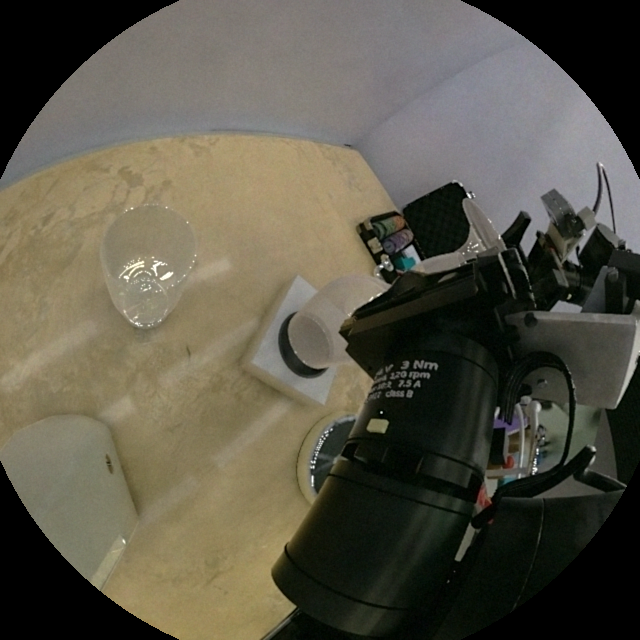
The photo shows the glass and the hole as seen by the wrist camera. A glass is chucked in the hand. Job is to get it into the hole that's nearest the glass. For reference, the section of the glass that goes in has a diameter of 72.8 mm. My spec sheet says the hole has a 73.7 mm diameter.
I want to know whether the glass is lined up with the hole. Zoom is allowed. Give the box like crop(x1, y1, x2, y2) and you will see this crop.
crop(210, 100, 600, 490)
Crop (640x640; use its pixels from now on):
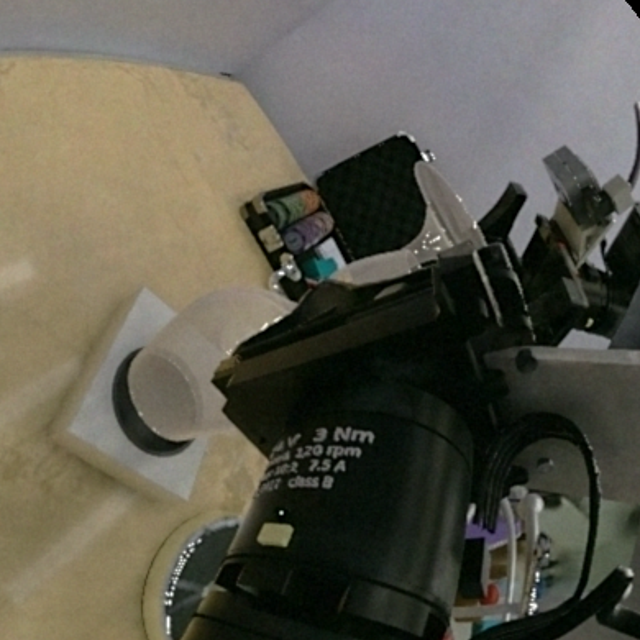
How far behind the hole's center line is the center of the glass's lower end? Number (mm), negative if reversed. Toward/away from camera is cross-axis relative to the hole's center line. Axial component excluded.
-12.8
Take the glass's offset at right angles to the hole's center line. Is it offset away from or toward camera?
Toward
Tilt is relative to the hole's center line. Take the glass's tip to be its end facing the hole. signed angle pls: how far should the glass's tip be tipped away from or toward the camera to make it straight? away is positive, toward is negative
+12°
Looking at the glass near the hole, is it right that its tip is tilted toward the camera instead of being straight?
Yes
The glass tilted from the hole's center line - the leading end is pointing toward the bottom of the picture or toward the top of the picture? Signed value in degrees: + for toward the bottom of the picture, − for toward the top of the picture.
+9
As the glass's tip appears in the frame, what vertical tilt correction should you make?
Tip tilted up
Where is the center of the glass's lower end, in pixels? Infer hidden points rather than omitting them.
(165, 395)
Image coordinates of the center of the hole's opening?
(161, 400)
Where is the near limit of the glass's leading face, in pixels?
(132, 403)
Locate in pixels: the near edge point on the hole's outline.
(119, 413)
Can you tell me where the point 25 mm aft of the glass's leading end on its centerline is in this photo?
(193, 379)
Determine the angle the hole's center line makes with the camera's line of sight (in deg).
39
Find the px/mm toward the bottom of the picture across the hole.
1.4
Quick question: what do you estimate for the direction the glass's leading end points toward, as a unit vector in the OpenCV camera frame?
[-0.71, 0.43, 0.56]
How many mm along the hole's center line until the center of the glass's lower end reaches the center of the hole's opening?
21.8 mm
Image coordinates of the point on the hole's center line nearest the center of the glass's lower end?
(180, 394)
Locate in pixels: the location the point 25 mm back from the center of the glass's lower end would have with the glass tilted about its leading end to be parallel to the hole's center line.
(190, 387)
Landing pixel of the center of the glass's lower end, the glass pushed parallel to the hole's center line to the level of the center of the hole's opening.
(146, 401)
